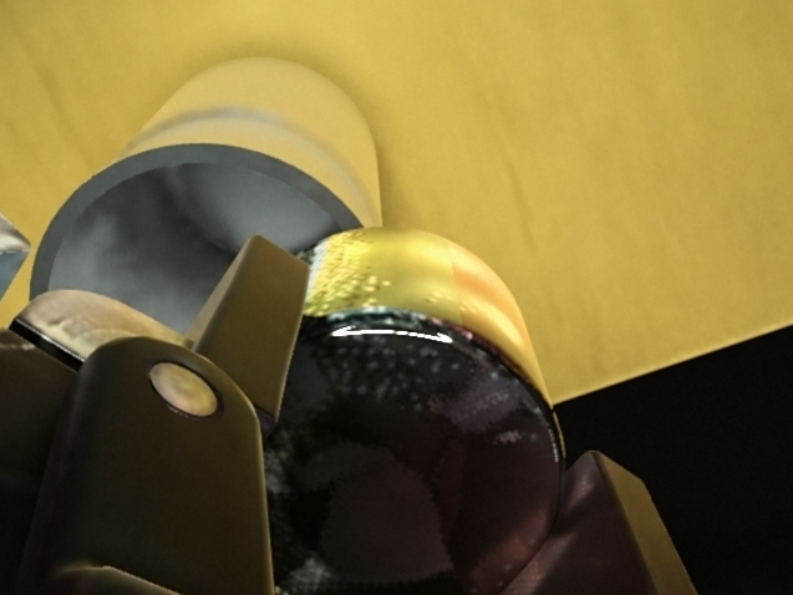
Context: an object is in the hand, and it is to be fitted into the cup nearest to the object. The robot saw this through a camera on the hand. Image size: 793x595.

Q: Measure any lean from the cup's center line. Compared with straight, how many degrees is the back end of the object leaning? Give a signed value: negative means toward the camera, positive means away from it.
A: -5°

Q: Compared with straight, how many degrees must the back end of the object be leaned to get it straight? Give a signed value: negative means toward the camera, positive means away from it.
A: +5°

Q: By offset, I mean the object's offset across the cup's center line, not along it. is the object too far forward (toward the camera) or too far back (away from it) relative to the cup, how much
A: too far forward, 10.2 mm

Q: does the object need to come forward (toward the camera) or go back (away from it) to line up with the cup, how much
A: back, 10.2 mm

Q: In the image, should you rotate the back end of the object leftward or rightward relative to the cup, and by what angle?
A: Rightward, 2°

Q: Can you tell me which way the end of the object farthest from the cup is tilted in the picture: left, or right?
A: Left

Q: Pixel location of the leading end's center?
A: [385, 360]

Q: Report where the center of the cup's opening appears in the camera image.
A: [210, 318]

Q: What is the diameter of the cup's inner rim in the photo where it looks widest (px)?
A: 328 px

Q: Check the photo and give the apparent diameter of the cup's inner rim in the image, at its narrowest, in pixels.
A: 291 px

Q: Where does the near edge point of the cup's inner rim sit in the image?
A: [231, 163]

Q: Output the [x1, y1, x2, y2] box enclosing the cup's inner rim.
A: [49, 162, 373, 458]

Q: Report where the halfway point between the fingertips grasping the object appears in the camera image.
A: [395, 427]

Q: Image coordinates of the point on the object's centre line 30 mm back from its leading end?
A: [384, 478]

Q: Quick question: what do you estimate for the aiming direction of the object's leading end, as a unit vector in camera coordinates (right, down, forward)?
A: [0.07, -0.27, 0.96]

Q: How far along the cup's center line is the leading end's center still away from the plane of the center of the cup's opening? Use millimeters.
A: 23.4 mm

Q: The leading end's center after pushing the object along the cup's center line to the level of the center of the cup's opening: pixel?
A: [383, 287]

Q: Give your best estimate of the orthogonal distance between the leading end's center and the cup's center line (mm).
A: 27.6 mm
